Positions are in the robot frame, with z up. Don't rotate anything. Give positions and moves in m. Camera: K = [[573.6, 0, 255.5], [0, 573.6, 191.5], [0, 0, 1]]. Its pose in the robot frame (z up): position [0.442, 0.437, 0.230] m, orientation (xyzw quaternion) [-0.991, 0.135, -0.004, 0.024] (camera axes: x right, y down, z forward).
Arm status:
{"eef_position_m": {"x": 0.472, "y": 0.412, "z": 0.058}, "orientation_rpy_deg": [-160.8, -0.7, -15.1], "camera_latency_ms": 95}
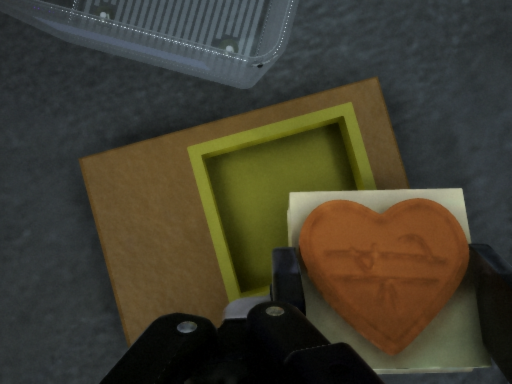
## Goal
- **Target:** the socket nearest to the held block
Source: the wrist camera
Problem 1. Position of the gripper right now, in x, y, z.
{"x": 0.472, "y": 0.412, "z": 0.058}
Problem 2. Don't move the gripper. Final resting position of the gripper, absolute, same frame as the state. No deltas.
{"x": 0.472, "y": 0.412, "z": 0.058}
